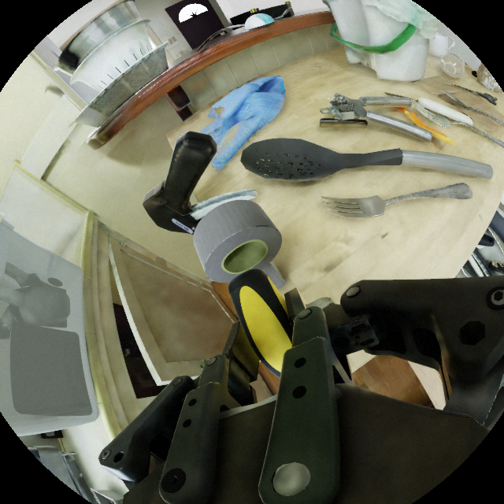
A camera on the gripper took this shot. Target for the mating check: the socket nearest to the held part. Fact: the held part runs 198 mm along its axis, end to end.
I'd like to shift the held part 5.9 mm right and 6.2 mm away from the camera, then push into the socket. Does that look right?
No. Tilt the held part's tail end 16° towards the camera, pivoting on its leading end. Then make that move, and slide it straight in.
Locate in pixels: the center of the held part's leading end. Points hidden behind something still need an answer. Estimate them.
(243, 274)
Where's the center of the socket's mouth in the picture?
(245, 258)
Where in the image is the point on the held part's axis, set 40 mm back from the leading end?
(276, 336)
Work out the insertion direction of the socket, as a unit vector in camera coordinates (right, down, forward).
[-0.44, -0.73, 0.52]
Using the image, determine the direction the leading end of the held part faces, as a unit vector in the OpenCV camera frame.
[-0.46, -0.84, 0.28]
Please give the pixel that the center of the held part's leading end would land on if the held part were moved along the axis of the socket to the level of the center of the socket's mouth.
(234, 257)
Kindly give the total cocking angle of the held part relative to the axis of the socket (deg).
16°
